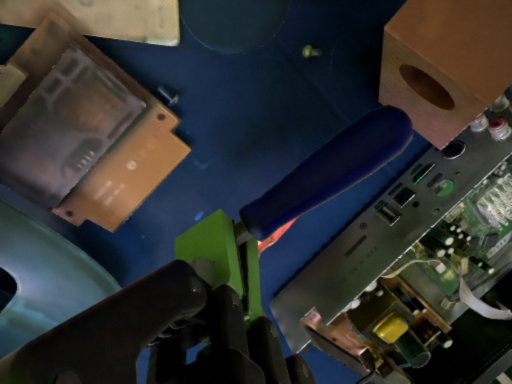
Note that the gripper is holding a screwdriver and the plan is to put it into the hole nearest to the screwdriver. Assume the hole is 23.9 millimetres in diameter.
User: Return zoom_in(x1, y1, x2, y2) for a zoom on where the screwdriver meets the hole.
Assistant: zoom_in(220, 20, 510, 310)
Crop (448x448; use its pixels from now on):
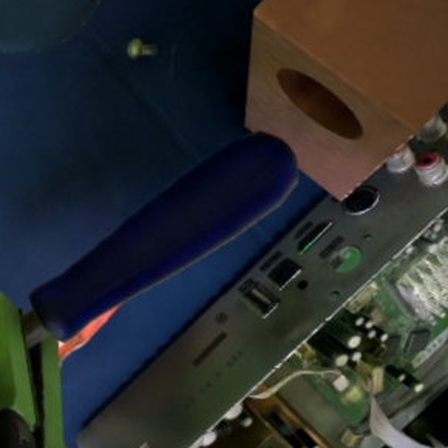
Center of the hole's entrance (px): [318, 104]
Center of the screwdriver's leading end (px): [287, 150]
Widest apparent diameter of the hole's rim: 107 px
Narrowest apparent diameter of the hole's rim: 34 px
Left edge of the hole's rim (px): [277, 71]
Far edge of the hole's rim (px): [308, 116]
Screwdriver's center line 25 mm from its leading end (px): [196, 213]
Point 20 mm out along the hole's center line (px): [256, 171]
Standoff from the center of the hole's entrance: 12.0 mm
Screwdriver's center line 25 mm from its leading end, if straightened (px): [212, 231]
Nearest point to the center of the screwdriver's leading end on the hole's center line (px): [281, 145]
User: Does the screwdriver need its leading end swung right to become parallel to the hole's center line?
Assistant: No
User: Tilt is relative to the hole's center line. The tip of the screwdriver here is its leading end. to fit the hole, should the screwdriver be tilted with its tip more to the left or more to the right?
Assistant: left
